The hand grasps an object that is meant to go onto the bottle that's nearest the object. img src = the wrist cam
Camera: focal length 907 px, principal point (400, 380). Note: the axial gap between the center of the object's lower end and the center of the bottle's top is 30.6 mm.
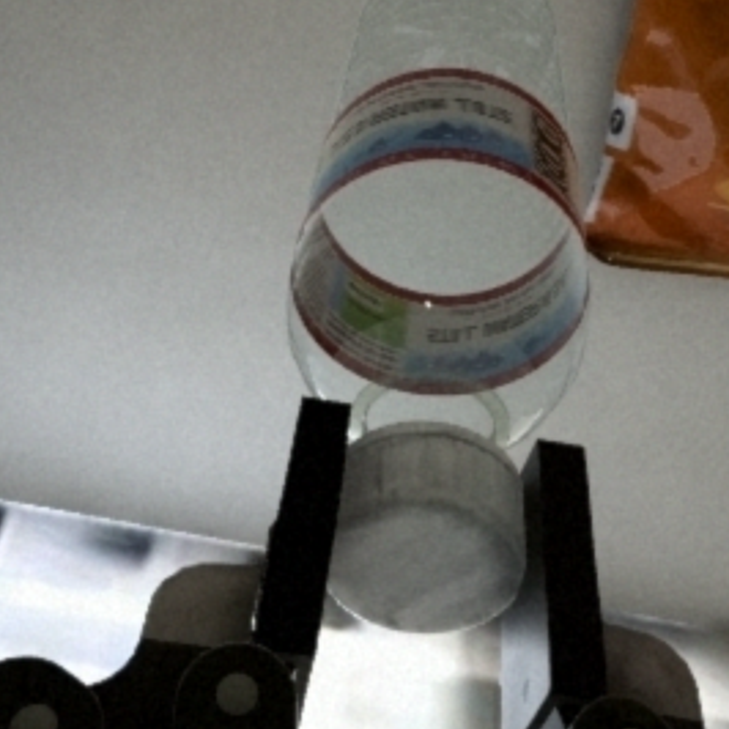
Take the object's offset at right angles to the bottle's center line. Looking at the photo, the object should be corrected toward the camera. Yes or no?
No
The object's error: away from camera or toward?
Toward the camera.
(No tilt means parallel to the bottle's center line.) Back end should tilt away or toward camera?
away
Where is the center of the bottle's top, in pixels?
(429, 430)
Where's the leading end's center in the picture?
(424, 495)
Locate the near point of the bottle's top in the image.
(433, 372)
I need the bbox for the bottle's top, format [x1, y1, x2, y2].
[348, 372, 510, 482]
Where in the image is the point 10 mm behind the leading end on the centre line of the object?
(422, 548)
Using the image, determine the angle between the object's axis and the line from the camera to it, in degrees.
45 degrees
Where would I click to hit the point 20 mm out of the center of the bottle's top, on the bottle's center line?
(423, 518)
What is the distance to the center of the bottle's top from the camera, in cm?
16.7 cm
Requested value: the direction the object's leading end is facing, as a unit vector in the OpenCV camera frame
[0.05, -0.62, 0.79]
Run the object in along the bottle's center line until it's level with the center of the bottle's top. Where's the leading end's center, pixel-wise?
(434, 352)
